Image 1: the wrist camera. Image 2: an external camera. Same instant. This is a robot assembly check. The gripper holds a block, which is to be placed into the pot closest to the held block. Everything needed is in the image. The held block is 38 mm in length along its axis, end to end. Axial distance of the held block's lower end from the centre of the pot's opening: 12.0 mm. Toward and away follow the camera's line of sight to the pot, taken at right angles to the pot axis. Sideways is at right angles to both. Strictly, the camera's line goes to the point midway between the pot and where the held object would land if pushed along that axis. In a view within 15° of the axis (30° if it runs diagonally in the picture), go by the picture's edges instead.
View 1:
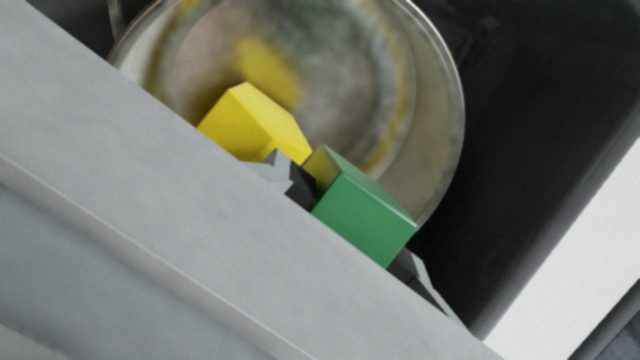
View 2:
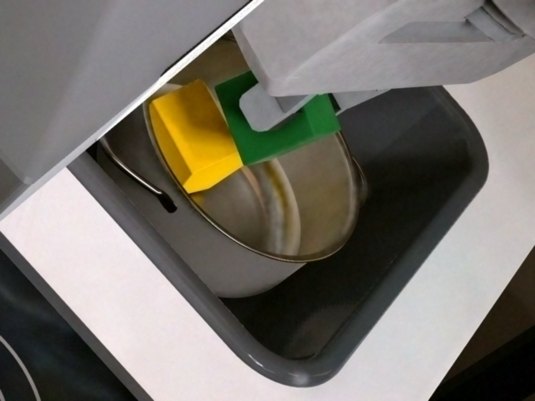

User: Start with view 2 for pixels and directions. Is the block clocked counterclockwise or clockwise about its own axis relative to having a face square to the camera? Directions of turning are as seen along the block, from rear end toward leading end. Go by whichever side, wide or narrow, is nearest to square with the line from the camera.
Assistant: Clockwise
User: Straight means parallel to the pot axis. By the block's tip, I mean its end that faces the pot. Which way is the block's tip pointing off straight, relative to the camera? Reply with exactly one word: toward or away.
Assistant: toward
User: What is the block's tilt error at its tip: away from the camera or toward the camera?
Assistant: The tip is off by 7° toward the camera.
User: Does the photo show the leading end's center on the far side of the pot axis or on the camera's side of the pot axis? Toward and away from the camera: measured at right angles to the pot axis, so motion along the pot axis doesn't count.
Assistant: Camera's side
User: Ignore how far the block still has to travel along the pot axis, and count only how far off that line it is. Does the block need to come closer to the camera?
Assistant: No.
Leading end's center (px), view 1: (319, 210)
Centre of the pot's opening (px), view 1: (287, 155)
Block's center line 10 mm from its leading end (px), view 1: (323, 220)
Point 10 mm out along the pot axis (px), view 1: (290, 170)
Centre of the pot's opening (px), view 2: (255, 142)
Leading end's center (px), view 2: (242, 123)
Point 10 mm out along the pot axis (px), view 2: (268, 130)
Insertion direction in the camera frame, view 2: [-0.61, 0.49, 0.62]
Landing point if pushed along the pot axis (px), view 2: (226, 138)
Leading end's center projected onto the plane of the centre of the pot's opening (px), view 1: (314, 190)
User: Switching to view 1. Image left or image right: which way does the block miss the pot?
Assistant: Image right
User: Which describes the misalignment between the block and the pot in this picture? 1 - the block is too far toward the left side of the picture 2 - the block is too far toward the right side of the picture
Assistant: 2
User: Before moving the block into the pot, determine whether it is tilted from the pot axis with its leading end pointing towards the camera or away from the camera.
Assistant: Away
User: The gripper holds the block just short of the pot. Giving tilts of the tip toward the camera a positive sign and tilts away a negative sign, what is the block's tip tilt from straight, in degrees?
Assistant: -17°
